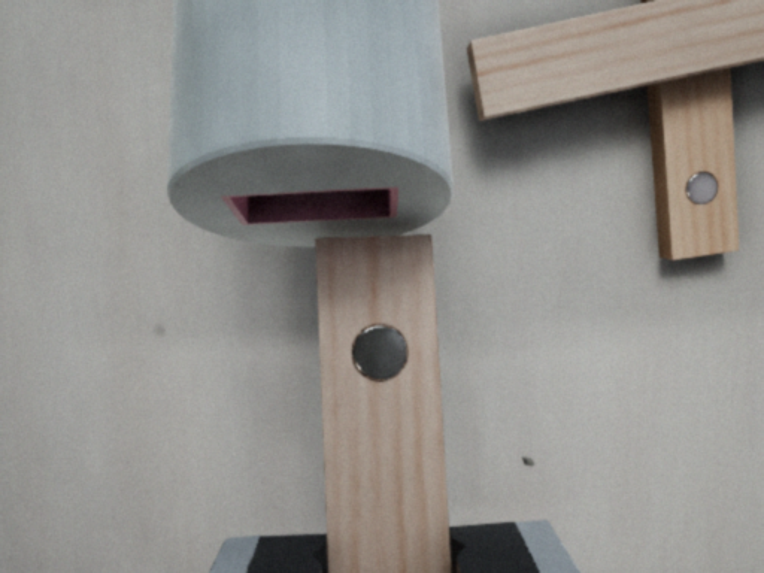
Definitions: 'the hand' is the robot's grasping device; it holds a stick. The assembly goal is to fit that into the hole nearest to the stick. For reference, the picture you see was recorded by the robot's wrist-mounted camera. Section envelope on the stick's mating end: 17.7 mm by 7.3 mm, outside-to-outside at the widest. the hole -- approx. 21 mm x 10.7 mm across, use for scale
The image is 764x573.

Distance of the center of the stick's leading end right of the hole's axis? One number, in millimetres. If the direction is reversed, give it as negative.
8
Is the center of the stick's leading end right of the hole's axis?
Yes
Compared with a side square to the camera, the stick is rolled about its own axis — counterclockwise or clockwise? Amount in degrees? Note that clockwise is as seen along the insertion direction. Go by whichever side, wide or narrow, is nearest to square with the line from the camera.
Clockwise, 5 degrees
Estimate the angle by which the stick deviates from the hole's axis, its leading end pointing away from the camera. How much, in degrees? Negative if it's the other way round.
-7
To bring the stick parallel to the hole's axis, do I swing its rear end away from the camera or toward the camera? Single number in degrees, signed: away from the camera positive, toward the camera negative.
-7
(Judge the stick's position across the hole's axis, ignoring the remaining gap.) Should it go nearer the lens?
Yes
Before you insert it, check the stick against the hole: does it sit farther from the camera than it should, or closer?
Farther
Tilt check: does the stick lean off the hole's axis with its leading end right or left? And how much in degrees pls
Left, 1 degree
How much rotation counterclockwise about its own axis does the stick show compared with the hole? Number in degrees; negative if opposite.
-5
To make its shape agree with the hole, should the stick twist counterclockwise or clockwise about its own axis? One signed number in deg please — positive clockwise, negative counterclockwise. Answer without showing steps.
-5
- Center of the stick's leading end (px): [372, 240]
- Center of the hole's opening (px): [314, 207]
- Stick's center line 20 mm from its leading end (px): [379, 369]
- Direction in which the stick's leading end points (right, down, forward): [-0.05, -0.99, 0.10]
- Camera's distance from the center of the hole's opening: 8.1 cm
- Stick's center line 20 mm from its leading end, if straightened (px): [378, 369]
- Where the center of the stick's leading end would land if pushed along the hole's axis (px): [371, 227]
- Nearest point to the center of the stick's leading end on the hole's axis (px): [315, 220]
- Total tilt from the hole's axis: 7 degrees
